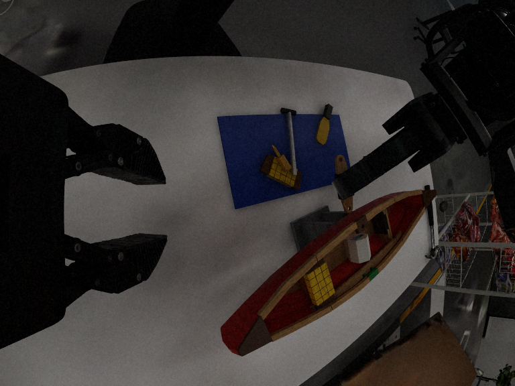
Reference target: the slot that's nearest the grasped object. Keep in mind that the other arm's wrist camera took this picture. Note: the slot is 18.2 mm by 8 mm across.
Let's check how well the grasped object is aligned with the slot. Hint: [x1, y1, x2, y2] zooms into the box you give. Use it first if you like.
[310, 170, 410, 270]
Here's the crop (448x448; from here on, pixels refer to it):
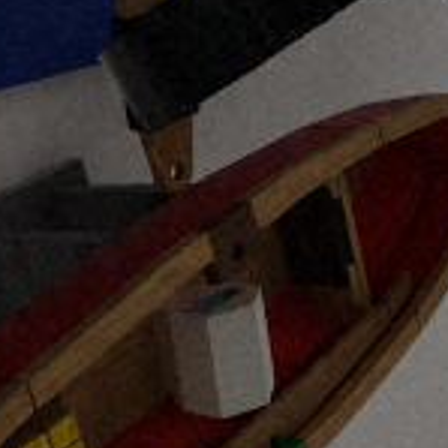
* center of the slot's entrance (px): (215, 300)
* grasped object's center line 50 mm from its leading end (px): (151, 39)
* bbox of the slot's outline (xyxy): [187, 288, 242, 312]
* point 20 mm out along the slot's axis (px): (204, 240)
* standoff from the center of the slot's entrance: 34.8 mm
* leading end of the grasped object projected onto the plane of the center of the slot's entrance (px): (195, 293)

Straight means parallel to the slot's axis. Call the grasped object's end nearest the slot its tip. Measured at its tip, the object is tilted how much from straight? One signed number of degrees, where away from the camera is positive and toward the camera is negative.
+8°

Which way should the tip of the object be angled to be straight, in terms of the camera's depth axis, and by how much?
Toward the camera, 8°

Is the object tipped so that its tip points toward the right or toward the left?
Its tip points toward the left.

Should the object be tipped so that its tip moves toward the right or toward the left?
Its tip should move toward the right.

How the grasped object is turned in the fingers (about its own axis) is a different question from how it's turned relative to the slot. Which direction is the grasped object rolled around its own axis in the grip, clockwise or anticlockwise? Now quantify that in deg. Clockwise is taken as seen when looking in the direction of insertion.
Hard to tell from this view: somewhere between 32° clockwise and 4° clockwise. I'd look again from closer, or from another side.

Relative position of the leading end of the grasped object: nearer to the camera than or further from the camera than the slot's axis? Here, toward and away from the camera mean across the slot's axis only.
further

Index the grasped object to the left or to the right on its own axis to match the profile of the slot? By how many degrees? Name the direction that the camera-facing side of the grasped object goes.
Can't tell exactly from this view: probably between 5° left and 24° right. I'd look again from closer, or from another side.
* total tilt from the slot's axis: 8°
